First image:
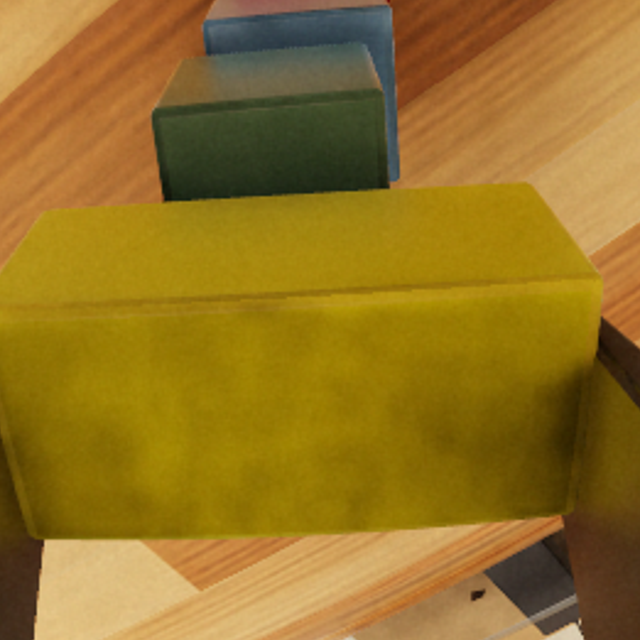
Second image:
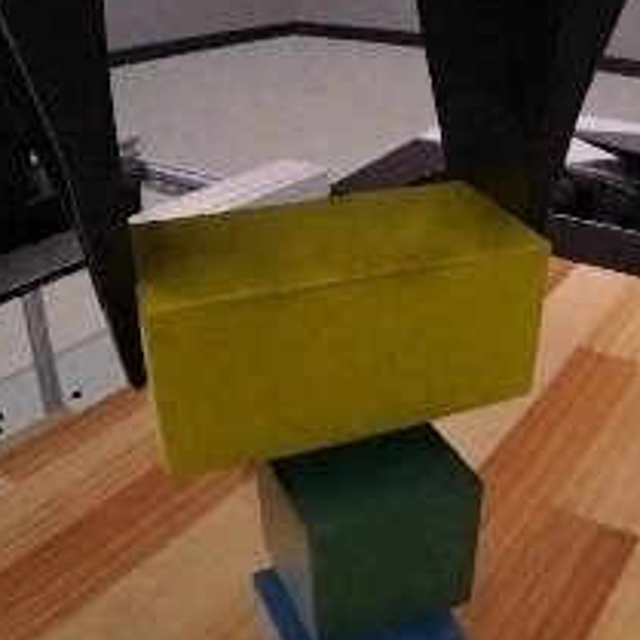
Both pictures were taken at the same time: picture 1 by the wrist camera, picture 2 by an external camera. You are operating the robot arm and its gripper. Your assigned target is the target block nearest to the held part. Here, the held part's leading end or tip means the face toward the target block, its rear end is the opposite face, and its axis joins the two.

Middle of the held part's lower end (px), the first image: [292, 300]
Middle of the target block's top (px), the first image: [277, 209]
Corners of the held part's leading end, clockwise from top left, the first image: [40, 207], [532, 178], [521, 382], [77, 405]
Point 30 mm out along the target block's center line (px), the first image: [271, 330]
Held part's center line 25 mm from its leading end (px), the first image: [292, 411]
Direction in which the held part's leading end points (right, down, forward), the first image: [0.01, -0.38, 0.93]
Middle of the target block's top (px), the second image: [362, 453]
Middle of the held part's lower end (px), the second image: [333, 389]
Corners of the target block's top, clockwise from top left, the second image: [250, 425], [403, 389], [486, 480], [310, 533]
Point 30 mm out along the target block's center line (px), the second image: [362, 285]
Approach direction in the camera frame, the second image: [-0.04, 0.93, 0.36]
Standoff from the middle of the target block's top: 0.69 cm
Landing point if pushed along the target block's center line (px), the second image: [333, 423]
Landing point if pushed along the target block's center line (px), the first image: [292, 275]
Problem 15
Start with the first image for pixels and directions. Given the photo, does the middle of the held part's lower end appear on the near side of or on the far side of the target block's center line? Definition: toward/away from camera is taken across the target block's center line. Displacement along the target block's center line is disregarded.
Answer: Far side
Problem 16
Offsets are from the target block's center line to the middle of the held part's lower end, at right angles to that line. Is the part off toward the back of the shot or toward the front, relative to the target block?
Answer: Toward the back
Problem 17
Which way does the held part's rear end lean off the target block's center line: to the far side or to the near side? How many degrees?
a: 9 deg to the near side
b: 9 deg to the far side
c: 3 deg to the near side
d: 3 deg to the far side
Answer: c
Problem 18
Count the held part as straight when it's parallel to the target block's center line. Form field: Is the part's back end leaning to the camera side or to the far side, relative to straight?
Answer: The back end leans 3° to the camera side.
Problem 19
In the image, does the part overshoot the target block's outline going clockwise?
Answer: Yes.
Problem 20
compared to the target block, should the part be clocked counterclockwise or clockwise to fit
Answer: counterclockwise
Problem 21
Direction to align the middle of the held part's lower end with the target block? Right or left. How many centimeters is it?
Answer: Left, 0.22 cm
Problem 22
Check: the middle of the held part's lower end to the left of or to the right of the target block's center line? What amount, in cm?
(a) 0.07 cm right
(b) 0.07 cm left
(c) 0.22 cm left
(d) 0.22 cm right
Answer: d
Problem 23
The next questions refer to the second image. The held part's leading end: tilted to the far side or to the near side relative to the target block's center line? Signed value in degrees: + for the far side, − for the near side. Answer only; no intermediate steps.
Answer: 2
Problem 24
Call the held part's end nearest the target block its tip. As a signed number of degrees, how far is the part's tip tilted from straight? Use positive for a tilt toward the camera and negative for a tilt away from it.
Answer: -2°
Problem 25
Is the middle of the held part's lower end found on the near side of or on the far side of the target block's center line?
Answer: Far side
